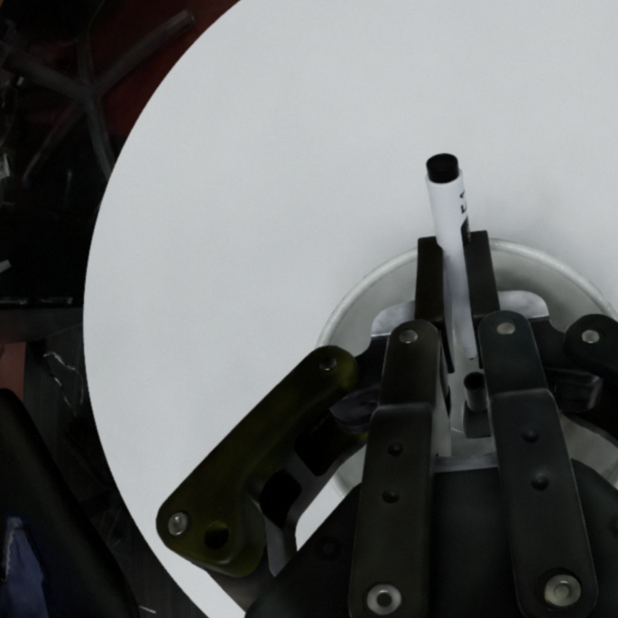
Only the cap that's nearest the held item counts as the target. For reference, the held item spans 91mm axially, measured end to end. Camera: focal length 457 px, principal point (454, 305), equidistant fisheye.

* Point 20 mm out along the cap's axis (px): (470, 353)
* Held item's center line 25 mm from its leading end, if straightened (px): (465, 318)
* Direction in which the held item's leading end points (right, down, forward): [0.11, 0.64, 0.76]
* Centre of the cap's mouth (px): (475, 381)
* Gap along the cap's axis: 18.0 mm
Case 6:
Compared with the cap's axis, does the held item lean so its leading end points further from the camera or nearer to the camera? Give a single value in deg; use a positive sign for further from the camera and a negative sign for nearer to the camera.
+4
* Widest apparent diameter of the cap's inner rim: 17 px
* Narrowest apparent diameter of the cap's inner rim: 14 px
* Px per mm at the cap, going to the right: 2.3
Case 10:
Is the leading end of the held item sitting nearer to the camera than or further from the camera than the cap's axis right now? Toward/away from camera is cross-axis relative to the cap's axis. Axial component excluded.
Nearer
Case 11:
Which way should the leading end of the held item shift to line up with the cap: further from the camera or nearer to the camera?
Further
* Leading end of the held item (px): (471, 359)
